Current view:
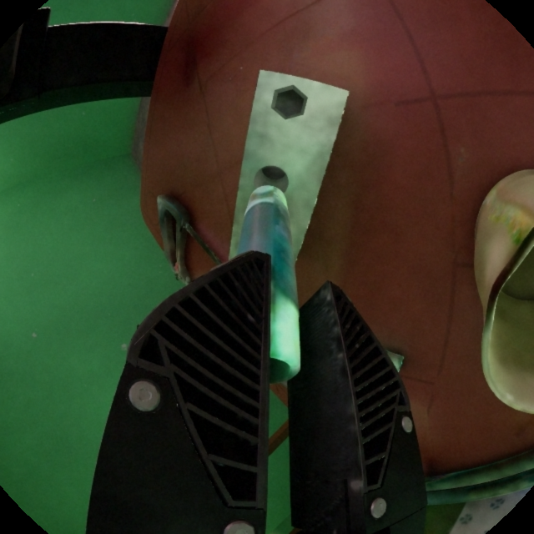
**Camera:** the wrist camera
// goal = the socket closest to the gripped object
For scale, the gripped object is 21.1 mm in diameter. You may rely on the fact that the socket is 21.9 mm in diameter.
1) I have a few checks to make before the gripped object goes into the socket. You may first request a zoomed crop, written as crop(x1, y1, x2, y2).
crop(170, 140, 320, 290)
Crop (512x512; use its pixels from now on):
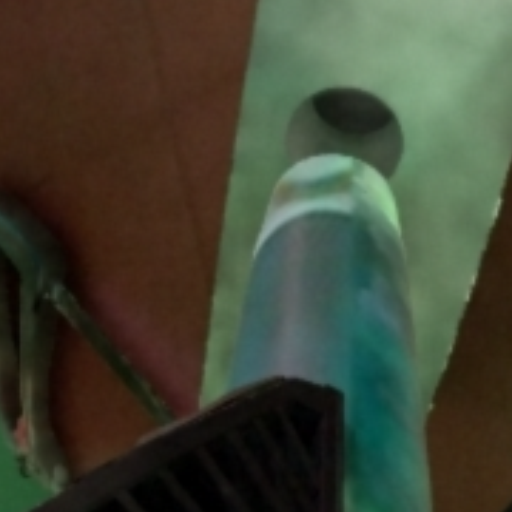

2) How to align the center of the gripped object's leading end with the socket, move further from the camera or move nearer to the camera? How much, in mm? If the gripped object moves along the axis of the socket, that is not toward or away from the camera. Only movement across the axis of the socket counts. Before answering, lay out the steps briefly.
Leading end at (332, 211), socket at (344, 143)
Gap along the axis ≈ 26.8 mm
Pushed straight in, it lands at (345, 155)
Its miss has a component of 11.5 px further from the camera
Scale that way ≈ 4.99 px/mm
Offset = 11.5 / 4.99 = 2.3 mm
=> nearer, 2.3 mm

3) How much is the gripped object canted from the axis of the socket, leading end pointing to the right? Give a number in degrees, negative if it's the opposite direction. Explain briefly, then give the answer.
Leading end at (332, 211)
30 mm back along its center line: (327, 310)
If it were straight, that would be at (311, 305)
The difference has a component of 16.8 px to the right
At about 7.96 px/mm, that's 16.8 / 7.96 = 2.1 mm
Its tail end leans asin(2.1 / 30) = 4° that way, so its leading end points to the left
=> -4

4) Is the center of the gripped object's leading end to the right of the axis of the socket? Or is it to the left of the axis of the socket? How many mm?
right, 0.7 mm

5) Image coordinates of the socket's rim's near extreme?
(356, 88)

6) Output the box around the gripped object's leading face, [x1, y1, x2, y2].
[269, 153, 395, 265]

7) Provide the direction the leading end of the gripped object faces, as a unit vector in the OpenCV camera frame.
[0.02, -0.65, 0.76]

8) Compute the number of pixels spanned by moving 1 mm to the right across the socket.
5.4

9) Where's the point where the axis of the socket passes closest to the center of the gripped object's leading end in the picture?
(331, 197)
